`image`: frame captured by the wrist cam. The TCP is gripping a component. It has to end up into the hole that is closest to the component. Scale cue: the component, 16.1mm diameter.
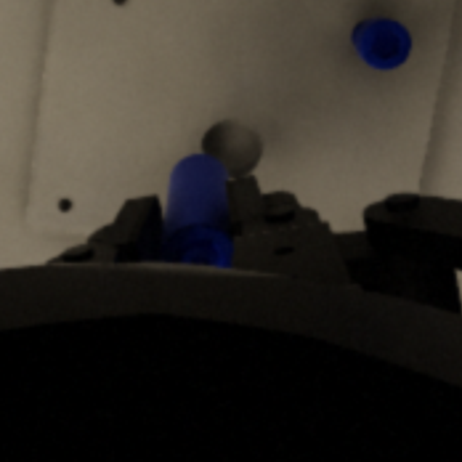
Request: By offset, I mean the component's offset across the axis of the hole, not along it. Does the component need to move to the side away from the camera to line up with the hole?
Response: No
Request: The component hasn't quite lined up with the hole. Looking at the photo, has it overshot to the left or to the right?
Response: It has overshot to the left.
